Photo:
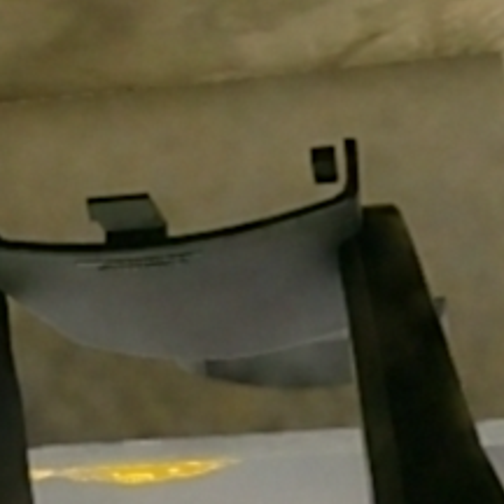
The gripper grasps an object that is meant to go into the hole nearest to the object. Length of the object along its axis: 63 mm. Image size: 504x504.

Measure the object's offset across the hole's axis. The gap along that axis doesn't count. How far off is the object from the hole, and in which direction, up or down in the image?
2.5 mm down
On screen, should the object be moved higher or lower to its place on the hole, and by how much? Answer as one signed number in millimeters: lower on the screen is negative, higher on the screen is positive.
+2.5 mm
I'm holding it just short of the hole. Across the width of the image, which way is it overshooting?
To the left.
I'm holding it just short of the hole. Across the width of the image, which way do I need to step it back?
To the right.
